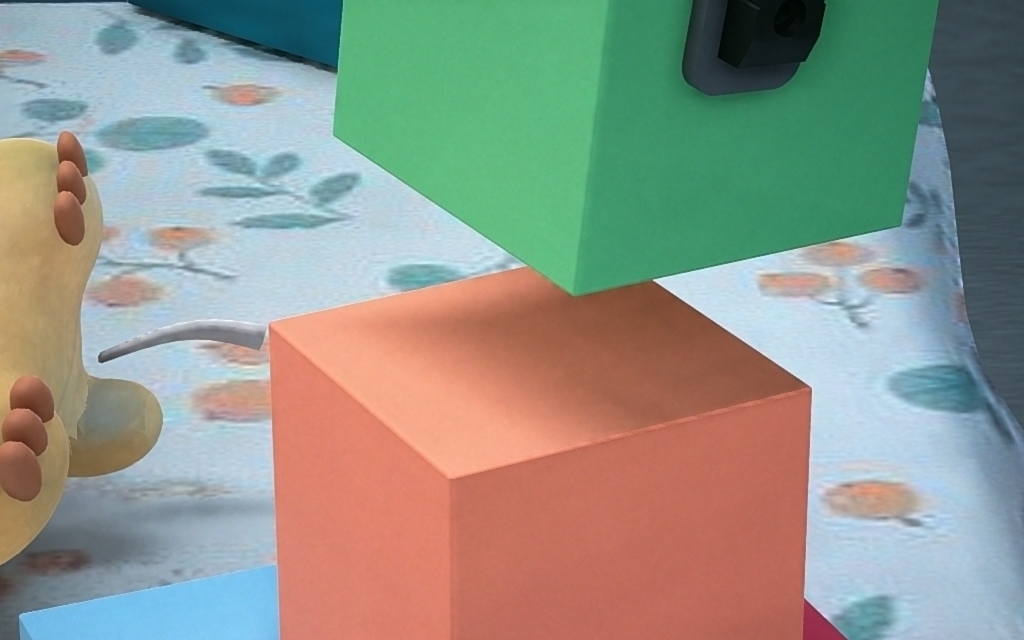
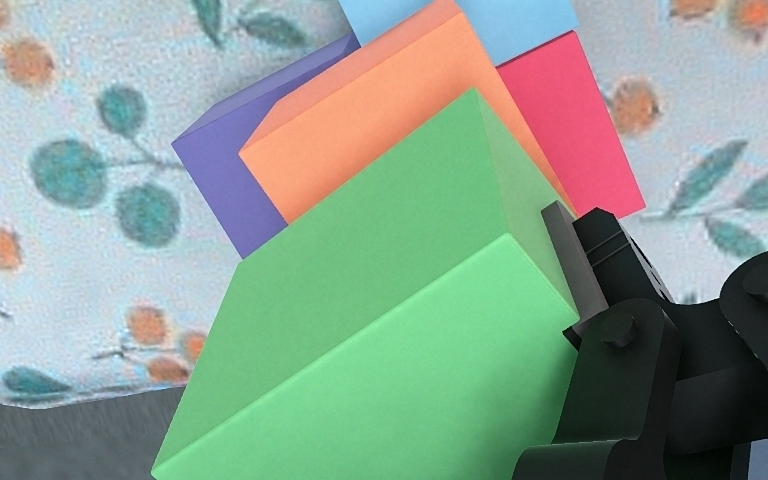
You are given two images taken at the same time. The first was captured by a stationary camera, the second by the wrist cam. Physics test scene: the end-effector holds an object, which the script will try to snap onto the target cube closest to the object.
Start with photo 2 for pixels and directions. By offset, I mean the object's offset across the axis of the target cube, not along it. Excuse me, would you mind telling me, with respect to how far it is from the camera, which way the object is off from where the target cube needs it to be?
Too far from the camera
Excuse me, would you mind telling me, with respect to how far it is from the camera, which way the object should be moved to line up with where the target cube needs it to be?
Nearer the camera
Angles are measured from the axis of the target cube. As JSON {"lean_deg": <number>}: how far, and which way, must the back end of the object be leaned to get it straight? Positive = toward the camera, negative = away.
{"lean_deg": 6}
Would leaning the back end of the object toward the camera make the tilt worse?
No
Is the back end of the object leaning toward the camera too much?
No
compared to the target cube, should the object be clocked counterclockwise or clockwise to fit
clockwise
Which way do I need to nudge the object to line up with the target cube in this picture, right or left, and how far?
Left, 4.5 mm
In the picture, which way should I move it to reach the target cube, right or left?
left
